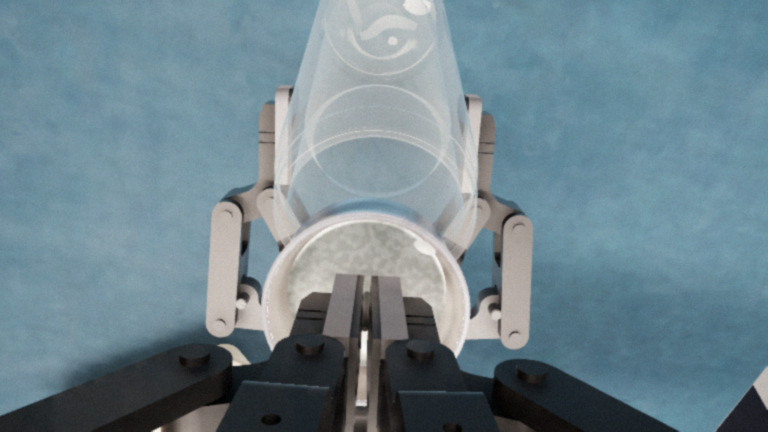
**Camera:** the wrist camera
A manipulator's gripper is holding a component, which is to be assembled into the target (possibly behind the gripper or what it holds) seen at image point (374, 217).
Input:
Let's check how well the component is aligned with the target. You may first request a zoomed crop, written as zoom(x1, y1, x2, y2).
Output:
zoom(150, 72, 510, 432)
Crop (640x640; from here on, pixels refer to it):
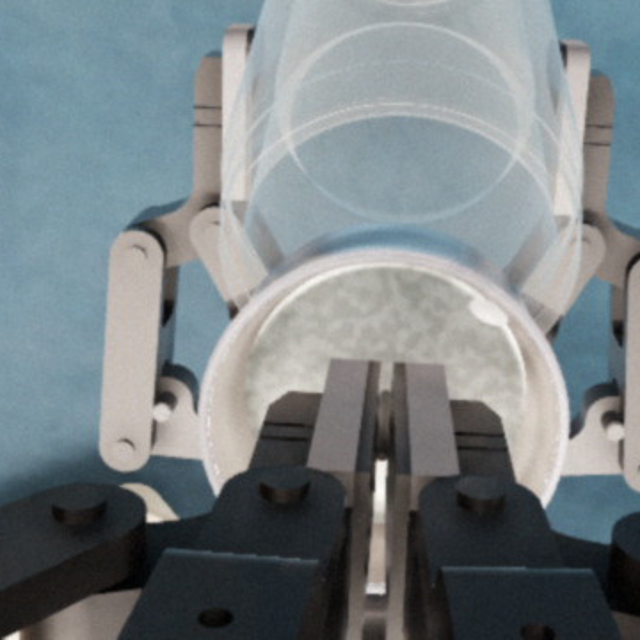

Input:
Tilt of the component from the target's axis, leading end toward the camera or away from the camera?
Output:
away

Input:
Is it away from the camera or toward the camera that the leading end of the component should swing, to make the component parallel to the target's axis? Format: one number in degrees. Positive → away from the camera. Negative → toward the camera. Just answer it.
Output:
-19

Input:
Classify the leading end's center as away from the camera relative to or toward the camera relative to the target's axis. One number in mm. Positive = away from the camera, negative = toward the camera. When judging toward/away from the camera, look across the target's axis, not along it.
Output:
3.7
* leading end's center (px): (386, 371)
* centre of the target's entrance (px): (399, 258)
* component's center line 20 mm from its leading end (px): (383, 424)
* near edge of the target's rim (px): (405, 116)
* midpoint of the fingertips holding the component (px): (383, 450)
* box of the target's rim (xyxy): [240, 116, 560, 378]
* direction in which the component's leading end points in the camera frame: [0.00, -0.27, 0.96]
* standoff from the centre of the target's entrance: 25.2 mm
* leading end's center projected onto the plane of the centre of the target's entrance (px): (391, 275)
